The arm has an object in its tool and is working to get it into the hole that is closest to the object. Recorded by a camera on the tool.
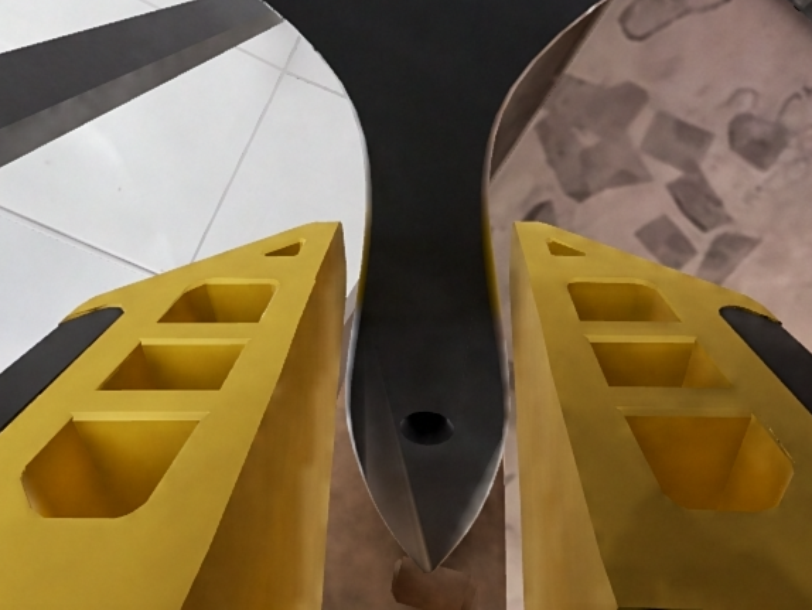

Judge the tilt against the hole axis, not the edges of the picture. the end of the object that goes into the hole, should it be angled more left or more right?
left
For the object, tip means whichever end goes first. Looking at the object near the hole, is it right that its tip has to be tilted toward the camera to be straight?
Yes
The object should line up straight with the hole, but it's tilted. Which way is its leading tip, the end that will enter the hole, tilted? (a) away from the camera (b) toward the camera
a
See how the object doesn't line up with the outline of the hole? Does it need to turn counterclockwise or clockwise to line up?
clockwise
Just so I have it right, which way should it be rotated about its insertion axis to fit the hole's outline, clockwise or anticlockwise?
Clockwise
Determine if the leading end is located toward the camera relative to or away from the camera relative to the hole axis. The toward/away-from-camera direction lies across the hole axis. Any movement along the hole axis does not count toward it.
Away
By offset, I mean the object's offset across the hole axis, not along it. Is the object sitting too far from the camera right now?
Yes
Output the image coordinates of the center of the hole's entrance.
[435, 588]
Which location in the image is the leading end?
[428, 561]
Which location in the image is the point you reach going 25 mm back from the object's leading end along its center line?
[428, 495]
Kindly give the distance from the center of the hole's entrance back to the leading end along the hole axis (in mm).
1.5
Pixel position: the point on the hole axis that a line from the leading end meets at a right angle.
[436, 583]
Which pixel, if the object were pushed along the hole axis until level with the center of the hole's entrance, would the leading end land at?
[426, 566]
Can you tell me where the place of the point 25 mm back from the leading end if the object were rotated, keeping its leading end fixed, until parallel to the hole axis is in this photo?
[453, 474]
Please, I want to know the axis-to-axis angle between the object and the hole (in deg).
17
